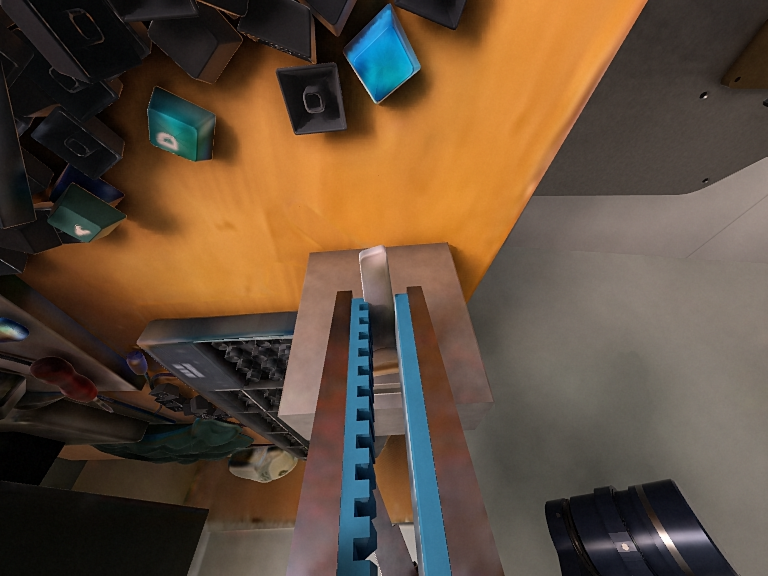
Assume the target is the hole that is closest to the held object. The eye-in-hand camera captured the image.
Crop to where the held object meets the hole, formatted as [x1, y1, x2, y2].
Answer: [290, 220, 500, 430]
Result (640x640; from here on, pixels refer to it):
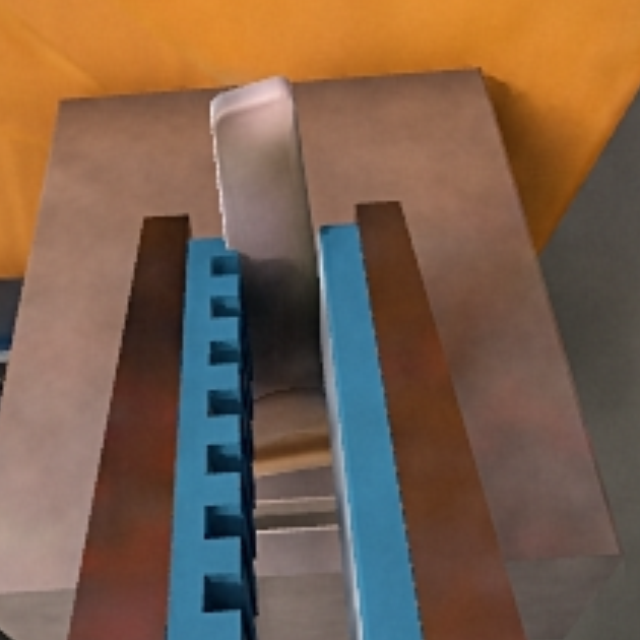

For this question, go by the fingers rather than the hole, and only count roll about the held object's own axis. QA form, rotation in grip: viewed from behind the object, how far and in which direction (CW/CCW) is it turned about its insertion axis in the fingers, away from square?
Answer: 6.3° CCW

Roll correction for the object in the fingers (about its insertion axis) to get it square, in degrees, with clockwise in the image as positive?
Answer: 6.3°

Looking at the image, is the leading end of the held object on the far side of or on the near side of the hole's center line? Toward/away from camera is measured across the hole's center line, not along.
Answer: Far side

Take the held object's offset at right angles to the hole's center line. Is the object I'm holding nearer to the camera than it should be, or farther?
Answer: It's farther than it should be.

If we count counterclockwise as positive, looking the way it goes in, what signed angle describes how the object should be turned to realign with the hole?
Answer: -6.8°

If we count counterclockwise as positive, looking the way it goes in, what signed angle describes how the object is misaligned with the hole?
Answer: 6.8°

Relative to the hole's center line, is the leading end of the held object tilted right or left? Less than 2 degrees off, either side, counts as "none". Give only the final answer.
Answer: none

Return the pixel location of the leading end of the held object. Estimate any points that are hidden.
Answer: [297, 463]

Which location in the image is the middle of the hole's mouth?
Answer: [300, 514]

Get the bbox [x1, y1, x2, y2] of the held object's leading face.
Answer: [206, 440, 388, 487]

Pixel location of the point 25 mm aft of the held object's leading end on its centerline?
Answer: [287, 359]

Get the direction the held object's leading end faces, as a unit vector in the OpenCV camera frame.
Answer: [0.05, 0.63, 0.77]

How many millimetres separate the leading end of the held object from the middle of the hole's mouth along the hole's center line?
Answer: 1.7 mm

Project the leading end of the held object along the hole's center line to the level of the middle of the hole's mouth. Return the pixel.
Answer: [298, 469]

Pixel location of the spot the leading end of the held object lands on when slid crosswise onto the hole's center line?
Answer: [299, 508]

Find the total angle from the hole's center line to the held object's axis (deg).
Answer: 1.2 degrees
